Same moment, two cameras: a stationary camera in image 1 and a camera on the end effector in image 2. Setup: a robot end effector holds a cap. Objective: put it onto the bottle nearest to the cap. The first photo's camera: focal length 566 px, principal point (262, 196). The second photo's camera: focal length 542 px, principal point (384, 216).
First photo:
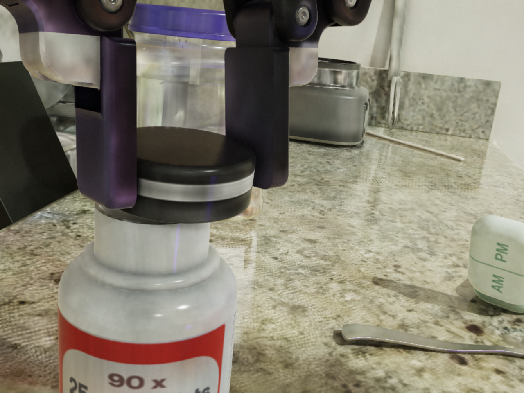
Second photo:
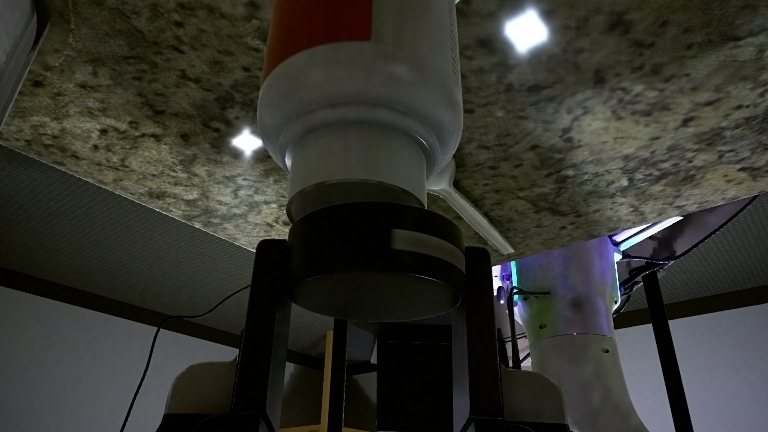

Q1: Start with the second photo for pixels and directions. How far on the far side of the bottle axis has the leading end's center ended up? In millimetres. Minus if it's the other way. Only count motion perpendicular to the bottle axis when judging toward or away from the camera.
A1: 4.5
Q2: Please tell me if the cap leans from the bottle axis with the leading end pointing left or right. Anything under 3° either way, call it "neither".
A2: neither
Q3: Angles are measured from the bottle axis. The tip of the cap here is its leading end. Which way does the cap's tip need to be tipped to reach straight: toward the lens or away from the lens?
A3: Away from the lens, by 3°.
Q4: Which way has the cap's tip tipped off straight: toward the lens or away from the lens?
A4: Toward the lens, by 3°.
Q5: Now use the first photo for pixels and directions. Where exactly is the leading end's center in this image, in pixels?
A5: (177, 194)
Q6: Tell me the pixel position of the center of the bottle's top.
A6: (154, 204)
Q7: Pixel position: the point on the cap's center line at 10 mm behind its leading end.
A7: (180, 159)
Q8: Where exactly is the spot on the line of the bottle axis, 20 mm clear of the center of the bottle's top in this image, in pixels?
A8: (156, 132)
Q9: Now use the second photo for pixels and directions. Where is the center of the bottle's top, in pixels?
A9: (356, 216)
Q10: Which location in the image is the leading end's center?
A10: (376, 239)
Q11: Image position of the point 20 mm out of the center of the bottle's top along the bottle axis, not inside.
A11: (352, 300)
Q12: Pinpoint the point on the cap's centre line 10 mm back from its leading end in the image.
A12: (375, 281)
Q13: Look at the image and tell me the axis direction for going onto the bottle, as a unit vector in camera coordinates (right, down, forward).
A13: [0.02, -0.88, 0.48]
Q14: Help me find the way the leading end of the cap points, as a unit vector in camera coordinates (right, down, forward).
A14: [0.02, -0.90, 0.43]
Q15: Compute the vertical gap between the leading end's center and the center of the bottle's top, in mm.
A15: 3.5
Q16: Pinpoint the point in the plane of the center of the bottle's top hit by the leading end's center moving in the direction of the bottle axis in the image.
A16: (376, 226)
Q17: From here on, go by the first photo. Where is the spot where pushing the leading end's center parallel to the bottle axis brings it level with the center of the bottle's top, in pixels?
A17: (176, 207)
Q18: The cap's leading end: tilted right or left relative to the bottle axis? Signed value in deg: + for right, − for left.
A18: -1
